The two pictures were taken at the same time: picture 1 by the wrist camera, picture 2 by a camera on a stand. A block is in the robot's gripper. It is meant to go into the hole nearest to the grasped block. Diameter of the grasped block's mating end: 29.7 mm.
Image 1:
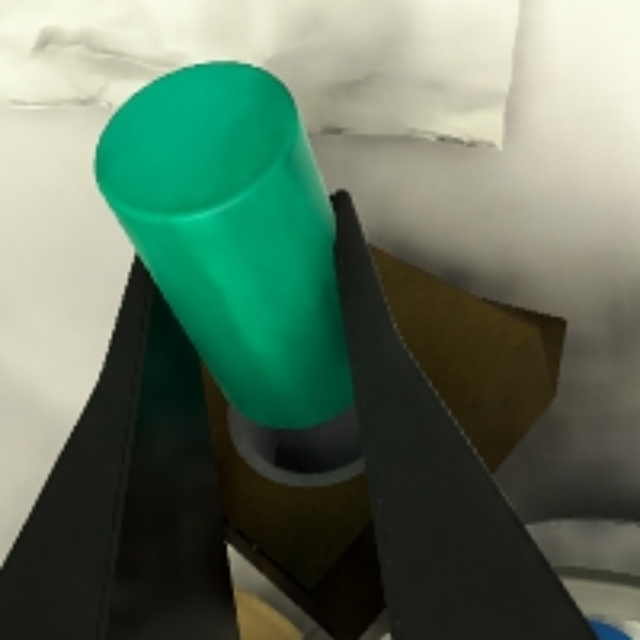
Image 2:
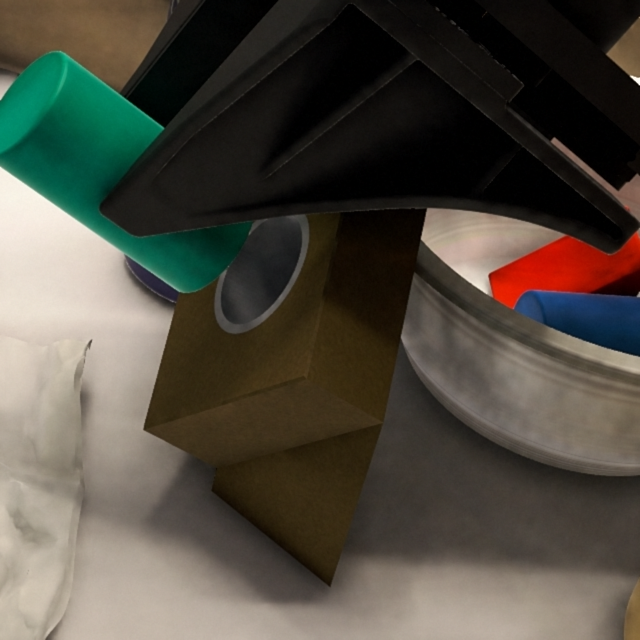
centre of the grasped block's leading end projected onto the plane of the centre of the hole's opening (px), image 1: x=318, y=398
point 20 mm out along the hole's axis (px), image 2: x=198, y=231
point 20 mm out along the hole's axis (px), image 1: x=285, y=340

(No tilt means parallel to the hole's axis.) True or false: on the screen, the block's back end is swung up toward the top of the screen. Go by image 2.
True

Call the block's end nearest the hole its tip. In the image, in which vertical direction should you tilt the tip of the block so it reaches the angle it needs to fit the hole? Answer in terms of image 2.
Up

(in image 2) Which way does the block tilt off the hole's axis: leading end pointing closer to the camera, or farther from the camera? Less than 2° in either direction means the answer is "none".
none
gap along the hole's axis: 14.6 mm
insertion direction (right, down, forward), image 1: [0.38, 0.67, 0.64]
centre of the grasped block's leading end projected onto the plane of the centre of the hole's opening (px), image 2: x=259, y=268
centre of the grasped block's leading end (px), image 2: x=214, y=242
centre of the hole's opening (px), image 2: x=260, y=268
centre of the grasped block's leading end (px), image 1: x=296, y=355
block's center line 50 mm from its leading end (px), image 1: x=211, y=179
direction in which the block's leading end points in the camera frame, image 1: [0.34, 0.62, 0.70]
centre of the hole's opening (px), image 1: x=316, y=400
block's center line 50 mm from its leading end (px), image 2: x=56, y=127
